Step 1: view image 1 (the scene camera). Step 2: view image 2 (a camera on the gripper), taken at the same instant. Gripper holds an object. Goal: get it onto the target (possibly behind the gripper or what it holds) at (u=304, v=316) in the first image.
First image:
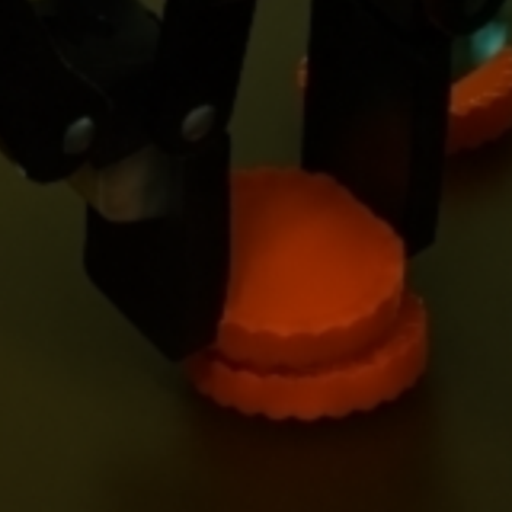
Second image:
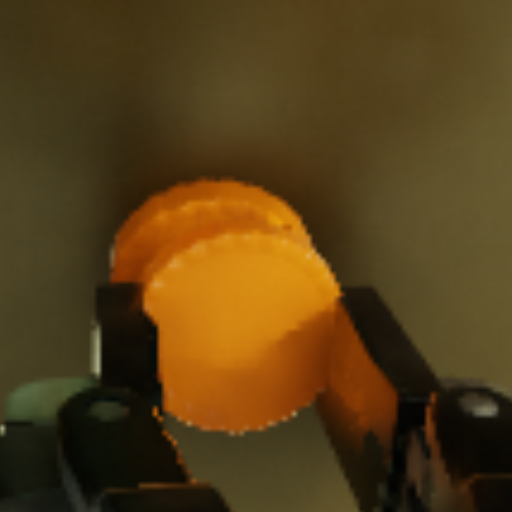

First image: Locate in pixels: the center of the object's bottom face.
[278, 284]
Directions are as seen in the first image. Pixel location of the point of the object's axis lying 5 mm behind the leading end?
[281, 256]
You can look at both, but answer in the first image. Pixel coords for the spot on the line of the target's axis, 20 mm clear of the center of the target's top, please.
[299, 180]
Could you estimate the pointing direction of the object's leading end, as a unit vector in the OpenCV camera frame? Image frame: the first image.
[-0.05, 0.76, 0.65]
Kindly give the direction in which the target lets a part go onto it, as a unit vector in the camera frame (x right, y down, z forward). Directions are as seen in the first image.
[0.04, 0.90, 0.44]
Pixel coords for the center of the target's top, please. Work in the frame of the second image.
[213, 290]
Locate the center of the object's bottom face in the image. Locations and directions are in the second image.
[234, 319]
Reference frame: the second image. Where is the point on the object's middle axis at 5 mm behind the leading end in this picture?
[239, 332]
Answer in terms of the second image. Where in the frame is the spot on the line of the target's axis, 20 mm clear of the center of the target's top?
[219, 376]
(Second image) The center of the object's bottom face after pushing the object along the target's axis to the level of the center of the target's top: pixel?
[232, 298]
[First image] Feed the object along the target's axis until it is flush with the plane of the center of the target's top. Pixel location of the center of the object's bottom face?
[279, 319]
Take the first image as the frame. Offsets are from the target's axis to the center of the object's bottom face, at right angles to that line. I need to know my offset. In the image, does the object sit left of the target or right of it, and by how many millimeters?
Left of it, 3 mm
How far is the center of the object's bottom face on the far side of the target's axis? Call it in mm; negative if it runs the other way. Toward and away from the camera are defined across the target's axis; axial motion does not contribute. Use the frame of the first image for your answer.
-1
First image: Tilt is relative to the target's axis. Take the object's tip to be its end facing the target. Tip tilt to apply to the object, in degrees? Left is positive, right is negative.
-6°
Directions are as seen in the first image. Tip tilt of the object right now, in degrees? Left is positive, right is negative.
+6°
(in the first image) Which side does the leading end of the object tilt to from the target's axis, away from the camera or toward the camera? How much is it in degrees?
Away, 14°
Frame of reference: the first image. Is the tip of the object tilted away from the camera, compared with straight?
Yes
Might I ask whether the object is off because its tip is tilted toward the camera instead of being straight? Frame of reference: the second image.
No
